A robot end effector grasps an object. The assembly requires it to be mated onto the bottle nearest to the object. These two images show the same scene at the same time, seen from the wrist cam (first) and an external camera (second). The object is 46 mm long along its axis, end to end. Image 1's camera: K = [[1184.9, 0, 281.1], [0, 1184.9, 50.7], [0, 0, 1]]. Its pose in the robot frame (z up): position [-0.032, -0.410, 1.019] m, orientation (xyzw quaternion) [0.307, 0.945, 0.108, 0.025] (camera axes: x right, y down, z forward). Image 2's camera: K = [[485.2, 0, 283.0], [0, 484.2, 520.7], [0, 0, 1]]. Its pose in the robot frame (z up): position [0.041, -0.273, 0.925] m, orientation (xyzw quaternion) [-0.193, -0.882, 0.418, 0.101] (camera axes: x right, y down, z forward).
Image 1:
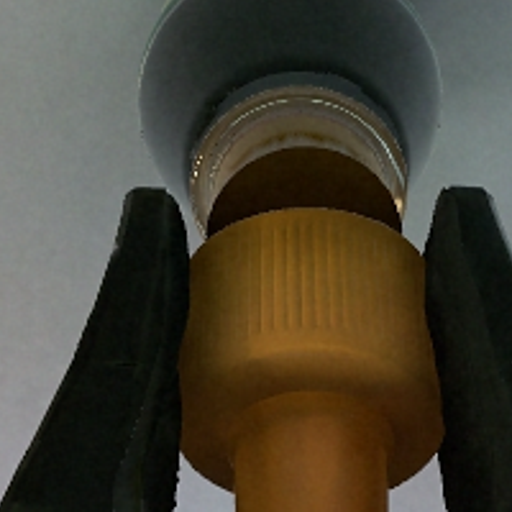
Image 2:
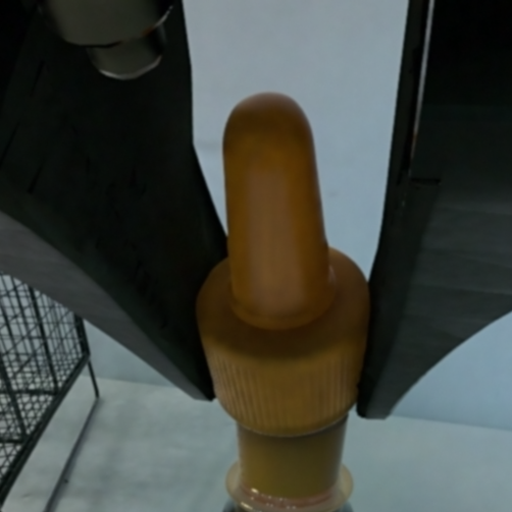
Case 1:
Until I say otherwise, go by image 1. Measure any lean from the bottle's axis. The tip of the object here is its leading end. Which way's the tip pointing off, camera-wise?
Toward the camera.
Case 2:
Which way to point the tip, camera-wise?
Away from the camera.
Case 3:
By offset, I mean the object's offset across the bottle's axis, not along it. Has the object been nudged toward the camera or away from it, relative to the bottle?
Away from it
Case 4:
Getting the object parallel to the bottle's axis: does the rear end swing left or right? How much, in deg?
3° right
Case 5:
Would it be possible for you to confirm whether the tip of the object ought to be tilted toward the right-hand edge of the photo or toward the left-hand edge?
It ought to be tilted toward the left-hand edge.
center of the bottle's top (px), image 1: (304, 241)
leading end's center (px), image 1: (305, 294)
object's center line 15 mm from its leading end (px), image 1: (308, 400)
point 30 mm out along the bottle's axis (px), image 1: (315, 350)
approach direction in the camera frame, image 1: [-0.02, -0.22, 0.98]
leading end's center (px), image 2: (289, 375)
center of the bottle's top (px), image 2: (291, 409)
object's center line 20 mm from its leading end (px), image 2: (281, 290)
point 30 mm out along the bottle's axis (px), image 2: (296, 257)
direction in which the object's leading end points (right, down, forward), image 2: [0.08, 0.43, 0.90]
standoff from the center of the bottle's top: 9 mm
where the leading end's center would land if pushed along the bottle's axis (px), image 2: (288, 416)
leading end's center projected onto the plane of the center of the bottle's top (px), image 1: (303, 264)
